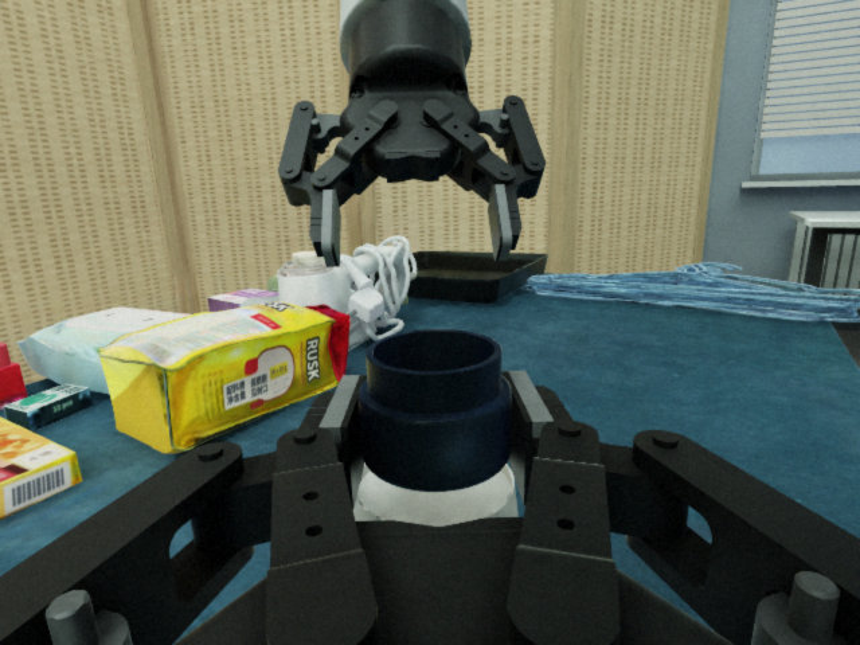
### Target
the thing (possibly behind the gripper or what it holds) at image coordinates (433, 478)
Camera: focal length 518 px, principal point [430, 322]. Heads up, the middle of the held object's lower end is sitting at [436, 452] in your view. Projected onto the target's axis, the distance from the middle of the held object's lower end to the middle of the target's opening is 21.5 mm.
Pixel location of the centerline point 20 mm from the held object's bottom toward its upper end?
[434, 386]
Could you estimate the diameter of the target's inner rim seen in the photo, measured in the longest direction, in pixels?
155
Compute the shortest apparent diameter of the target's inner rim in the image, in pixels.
87
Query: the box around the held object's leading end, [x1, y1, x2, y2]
[363, 418, 509, 495]
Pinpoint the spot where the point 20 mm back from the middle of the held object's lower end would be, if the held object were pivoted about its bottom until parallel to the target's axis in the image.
[434, 386]
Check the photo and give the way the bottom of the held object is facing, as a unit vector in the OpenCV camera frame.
[0.03, 0.96, 0.28]
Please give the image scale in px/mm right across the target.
3.0
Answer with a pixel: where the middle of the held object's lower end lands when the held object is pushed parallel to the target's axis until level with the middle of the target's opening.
[438, 517]
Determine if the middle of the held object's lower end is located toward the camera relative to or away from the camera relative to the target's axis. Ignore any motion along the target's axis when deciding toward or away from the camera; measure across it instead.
Toward
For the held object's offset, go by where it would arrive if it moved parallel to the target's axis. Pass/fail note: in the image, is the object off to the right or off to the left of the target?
Off to the right
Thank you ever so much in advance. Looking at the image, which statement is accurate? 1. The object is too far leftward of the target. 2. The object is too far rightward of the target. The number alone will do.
2
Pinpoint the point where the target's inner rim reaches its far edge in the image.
[432, 440]
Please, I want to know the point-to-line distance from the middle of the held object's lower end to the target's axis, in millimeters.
21
